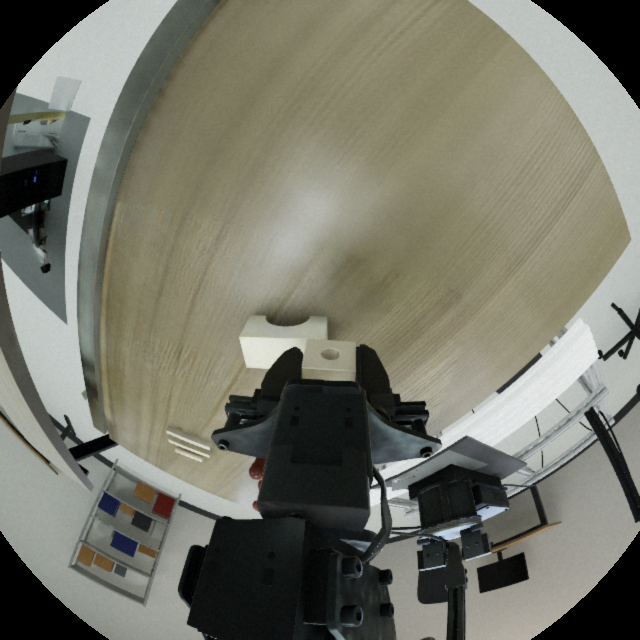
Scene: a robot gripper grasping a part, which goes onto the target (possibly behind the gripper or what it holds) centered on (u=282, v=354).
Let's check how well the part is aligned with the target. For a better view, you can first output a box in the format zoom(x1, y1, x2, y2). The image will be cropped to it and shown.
zoom(160, 200, 520, 560)
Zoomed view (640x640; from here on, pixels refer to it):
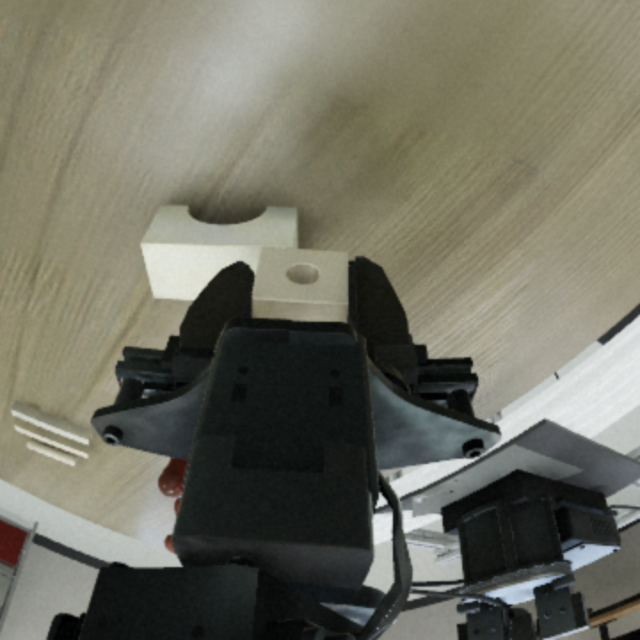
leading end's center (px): (302, 280)
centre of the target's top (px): (218, 275)
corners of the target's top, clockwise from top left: (139, 242), (293, 247), (294, 305), (153, 298)
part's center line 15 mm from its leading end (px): (300, 307)
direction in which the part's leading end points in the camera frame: [0.07, -0.48, 0.87]
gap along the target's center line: 11.2 mm
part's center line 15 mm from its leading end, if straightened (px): (300, 309)
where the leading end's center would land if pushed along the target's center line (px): (303, 261)

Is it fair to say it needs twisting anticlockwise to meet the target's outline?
Yes

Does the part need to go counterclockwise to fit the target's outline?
Yes

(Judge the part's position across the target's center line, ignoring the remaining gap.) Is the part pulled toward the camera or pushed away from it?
pulled

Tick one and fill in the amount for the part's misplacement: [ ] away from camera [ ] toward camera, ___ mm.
Toward camera, 14.9 mm

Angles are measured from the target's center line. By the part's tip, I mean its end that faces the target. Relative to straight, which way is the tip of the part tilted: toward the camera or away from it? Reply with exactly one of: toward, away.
away
